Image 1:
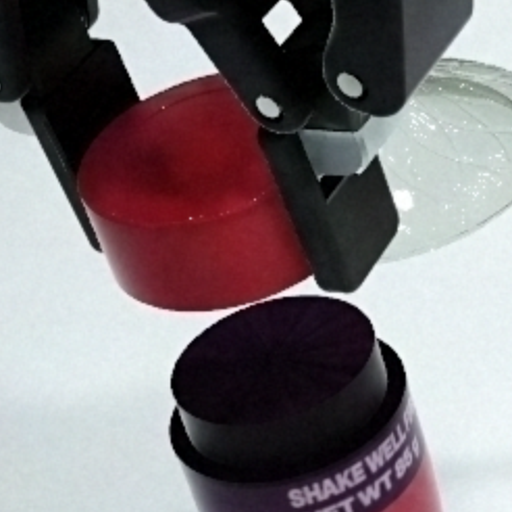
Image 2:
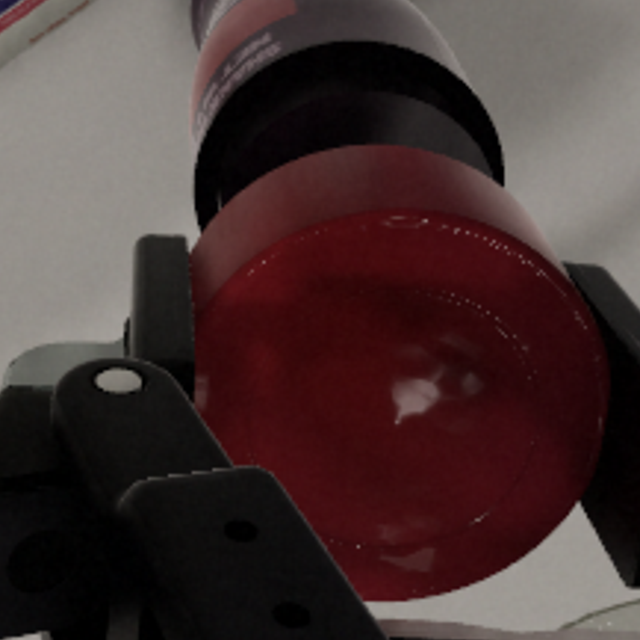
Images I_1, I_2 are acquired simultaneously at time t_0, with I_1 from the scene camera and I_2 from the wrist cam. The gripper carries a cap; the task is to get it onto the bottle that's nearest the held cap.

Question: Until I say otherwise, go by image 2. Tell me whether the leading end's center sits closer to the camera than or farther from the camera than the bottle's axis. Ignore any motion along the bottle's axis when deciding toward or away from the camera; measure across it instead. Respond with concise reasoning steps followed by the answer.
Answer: Image 2: leading end at (367, 329), bottle at (359, 221)
Image 1: leading end at (238, 228), bottle at (272, 357)
Let g be the gap along the axis, d the offset away from image 2's camera, and s the offset to the right in image 2
s ≈ -3.0 mm
In image 2 it looks 13.0 mm out along the axis: 0.47 g + 0.88 d + 0.01 s = 13.0
In image 1 it looks 25.0 mm out along the axis: 0.83 g + 0.52 d + 0.22 s = 25.0
Solving: g = 32.5 mm, d = -2.6 mm
Answer: closer
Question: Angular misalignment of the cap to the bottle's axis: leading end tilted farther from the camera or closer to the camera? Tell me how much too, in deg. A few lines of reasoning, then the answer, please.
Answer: If it were straight, the cap would be seen about 33° from end-on
It's seen about 30° from end-on
Its back end leans 33 - 30 = 3° closer to the camera, so its leading end points farther from the camera
Answer: farther, 3°
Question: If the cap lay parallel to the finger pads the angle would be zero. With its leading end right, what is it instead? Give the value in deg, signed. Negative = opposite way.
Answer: 1
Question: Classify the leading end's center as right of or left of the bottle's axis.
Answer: left
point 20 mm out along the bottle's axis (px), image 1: (245, 276)
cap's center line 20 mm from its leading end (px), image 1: (206, 140)
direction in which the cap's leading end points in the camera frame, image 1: [0.19, 0.75, 0.63]
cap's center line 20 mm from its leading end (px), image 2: (392, 418)
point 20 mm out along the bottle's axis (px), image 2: (380, 289)
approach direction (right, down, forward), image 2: [-0.03, -0.32, 0.95]
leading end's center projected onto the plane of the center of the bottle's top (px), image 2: (335, 211)
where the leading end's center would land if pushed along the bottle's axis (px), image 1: (284, 364)
